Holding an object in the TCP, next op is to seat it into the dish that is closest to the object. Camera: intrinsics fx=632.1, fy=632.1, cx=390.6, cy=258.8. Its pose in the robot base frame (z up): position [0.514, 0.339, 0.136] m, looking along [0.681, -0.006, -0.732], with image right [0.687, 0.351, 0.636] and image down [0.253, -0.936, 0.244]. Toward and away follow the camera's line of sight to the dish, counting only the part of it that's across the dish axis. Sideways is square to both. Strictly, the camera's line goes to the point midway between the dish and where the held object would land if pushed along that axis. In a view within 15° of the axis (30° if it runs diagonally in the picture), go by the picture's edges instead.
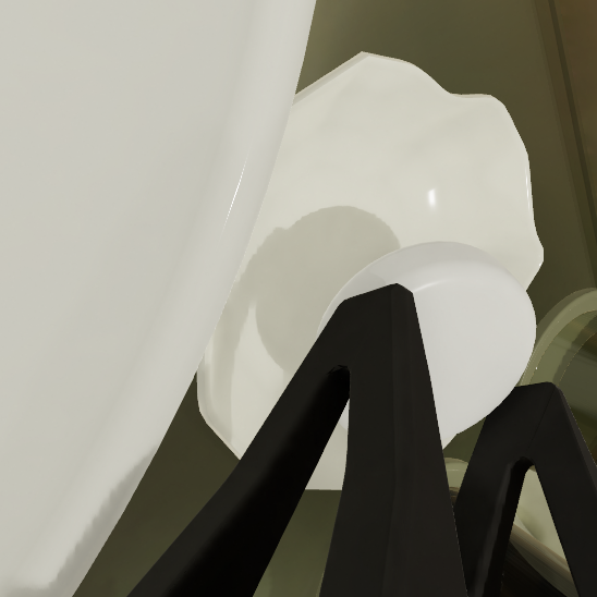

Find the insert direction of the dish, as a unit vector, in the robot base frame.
[0.00, 0.00, -1.00]

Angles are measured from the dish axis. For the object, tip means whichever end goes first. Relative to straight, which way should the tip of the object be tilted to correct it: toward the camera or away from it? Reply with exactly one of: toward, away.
toward

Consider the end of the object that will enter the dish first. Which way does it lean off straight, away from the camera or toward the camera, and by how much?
Away from the camera, 9.0°

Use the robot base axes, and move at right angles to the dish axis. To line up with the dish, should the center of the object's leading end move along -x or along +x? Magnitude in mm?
4 mm +x

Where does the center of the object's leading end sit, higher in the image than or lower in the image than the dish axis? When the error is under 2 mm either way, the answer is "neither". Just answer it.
lower

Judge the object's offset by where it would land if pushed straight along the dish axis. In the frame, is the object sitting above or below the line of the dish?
Below

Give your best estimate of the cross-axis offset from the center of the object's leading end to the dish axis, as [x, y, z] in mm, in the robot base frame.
[3.7, 6.7, 0.0]

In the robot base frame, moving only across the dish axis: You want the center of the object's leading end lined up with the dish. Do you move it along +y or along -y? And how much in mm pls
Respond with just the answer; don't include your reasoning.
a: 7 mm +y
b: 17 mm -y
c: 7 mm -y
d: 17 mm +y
a

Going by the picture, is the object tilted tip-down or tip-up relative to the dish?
tip-up

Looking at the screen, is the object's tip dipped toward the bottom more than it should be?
No

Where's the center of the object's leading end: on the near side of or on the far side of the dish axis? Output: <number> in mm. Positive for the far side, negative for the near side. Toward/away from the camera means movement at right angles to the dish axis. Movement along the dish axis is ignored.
-3

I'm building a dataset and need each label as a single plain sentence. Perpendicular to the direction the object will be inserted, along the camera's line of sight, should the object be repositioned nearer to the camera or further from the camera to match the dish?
It should be repositioned further from the camera.

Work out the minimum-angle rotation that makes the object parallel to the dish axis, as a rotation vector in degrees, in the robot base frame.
[-20, 11, 0]

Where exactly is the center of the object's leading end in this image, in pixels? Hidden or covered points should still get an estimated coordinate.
[414, 329]

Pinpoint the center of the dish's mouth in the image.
[403, 287]

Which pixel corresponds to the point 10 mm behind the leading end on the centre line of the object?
[434, 359]

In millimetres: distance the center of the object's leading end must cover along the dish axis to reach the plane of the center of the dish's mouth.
11 mm

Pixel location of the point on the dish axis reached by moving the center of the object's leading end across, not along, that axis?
[438, 302]

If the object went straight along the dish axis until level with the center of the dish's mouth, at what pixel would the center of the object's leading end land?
[381, 312]
